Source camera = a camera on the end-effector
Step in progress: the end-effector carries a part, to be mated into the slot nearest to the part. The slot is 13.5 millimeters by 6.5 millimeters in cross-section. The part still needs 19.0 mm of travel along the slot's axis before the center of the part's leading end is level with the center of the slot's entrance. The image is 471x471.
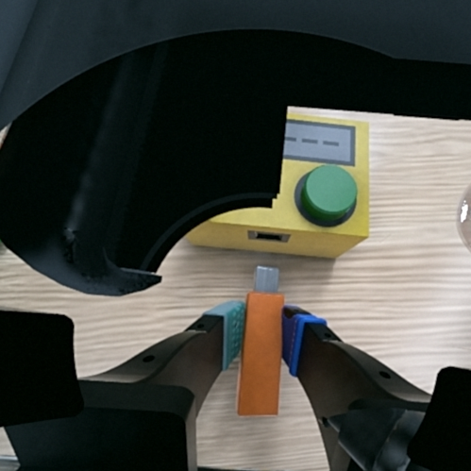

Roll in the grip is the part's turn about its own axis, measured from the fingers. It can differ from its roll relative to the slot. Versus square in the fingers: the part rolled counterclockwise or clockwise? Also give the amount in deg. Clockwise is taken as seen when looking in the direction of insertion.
Clockwise, 11°

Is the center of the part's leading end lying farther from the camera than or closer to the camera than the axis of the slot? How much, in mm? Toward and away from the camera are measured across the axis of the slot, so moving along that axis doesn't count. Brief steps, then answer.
Leading end at (266, 267), slot at (268, 236)
Gap along the axis ≈ 19.0 mm
Pushed straight in, it lands at (269, 234)
Its miss has a component of 2.8 px closer to the camera
Scale that way ≈ 0.62 px/mm
Offset = 2.8 / 0.62 = 4.5 mm
Answer: Closer, 4.5 mm

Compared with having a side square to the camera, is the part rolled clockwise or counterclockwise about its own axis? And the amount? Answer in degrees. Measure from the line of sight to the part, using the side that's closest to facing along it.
Clockwise, 13°

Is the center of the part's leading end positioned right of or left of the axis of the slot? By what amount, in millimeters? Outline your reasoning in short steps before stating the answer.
Leading end at (266, 267), slot at (268, 236)
Gap along the axis ≈ 19.0 mm
Pushed straight in, it lands at (269, 234)
Its miss has a component of 0.9 px right
Scale that way ≈ 1.76 px/mm
Offset = 0.9 / 1.76 = 0.5 mm
Answer: Right, 0.5 mm
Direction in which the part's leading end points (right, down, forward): [0.07, -0.98, 0.18]
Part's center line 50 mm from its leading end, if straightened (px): (259, 364)
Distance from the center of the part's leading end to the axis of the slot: 4.5 mm
